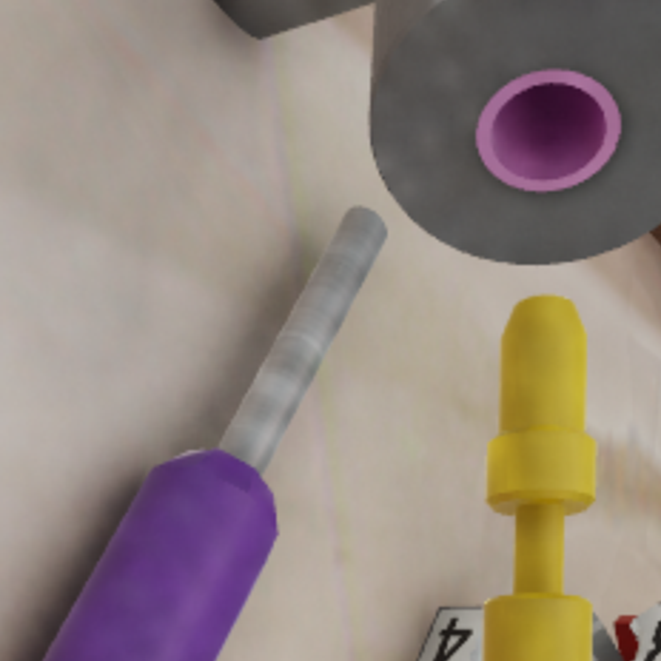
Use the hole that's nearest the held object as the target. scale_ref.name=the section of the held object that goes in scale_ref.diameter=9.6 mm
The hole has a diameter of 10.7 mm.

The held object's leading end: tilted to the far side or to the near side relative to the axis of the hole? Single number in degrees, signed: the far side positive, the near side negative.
-20

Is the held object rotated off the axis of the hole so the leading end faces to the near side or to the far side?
Near side

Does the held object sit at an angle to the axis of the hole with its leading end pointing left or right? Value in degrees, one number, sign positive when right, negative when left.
1

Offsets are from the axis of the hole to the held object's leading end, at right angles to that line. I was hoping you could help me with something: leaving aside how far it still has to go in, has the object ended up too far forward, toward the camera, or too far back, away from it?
forward

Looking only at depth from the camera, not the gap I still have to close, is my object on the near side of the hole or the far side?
It's on the near side.

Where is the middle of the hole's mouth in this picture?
(547, 134)

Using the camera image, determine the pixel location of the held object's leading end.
(544, 304)

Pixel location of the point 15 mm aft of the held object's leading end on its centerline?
(540, 479)

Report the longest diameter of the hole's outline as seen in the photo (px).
117 px

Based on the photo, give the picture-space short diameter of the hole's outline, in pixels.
96 px

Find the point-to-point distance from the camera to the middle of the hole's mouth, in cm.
12.7 cm

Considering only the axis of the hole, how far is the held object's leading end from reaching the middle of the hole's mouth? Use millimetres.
21 mm

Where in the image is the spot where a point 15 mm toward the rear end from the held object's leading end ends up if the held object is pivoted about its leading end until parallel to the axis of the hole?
(544, 453)

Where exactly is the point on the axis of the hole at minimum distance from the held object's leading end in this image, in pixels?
(548, 317)

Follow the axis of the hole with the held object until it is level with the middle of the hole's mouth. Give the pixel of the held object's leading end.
(544, 119)
